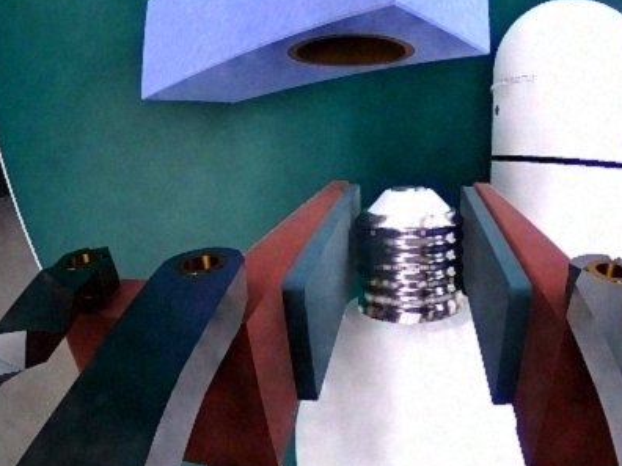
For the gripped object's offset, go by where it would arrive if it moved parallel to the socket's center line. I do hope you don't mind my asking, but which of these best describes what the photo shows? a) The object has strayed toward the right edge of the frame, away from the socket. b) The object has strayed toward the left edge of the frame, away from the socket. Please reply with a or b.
a
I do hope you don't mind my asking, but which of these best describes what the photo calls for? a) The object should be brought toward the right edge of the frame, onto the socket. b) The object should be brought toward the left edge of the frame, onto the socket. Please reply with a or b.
b
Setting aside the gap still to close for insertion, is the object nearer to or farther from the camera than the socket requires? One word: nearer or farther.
nearer
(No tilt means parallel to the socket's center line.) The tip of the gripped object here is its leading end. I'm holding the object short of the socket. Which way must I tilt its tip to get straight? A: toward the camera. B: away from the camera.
B
